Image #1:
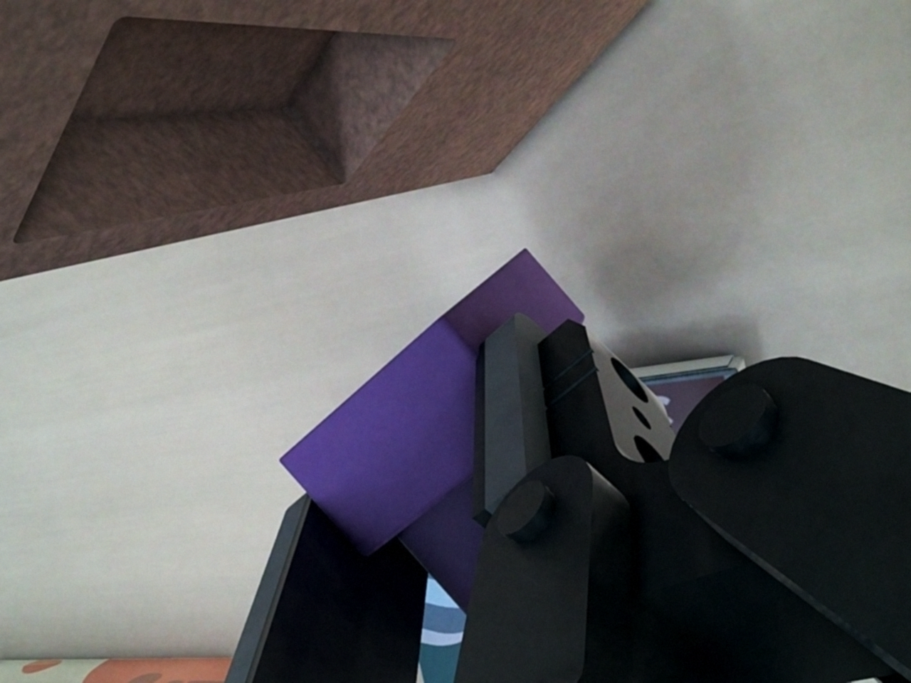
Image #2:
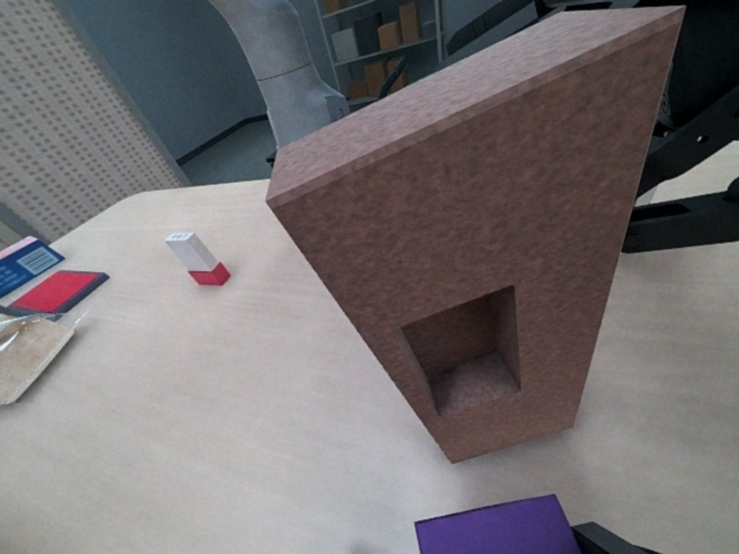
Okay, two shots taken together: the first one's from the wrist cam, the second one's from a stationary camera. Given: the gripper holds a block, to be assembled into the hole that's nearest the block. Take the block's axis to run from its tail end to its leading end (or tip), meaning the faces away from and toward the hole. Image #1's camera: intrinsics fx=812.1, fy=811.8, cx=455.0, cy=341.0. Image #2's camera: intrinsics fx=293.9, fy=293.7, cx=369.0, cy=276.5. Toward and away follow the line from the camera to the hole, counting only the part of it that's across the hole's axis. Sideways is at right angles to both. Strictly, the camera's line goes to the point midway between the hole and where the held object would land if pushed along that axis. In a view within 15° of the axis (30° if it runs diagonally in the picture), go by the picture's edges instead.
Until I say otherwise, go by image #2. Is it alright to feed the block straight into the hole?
No. Swing the block's tail end 2.6 deg right and 8.3 deg towards the camera, pivoting on its leading end. Twist it 13.4 deg counterclockwise, as seen from its tail end. Move the block 16.7 mm right and 22.0 mm towards the camera. Then slide it straight in.
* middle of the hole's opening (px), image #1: (268, 126)
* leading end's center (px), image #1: (422, 335)
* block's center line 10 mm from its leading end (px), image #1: (462, 381)
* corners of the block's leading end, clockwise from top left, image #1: (275, 462), (440, 315), (526, 246), (412, 346)
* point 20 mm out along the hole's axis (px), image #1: (357, 237)
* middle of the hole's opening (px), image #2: (468, 366)
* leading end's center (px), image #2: (466, 511)
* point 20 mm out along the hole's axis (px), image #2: (498, 430)
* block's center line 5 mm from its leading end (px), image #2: (472, 533)
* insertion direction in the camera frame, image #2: [-0.16, -0.64, 0.75]
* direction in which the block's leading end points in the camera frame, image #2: [-0.16, -0.75, 0.64]
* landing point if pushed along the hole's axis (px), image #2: (432, 408)
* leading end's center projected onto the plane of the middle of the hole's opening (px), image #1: (308, 192)
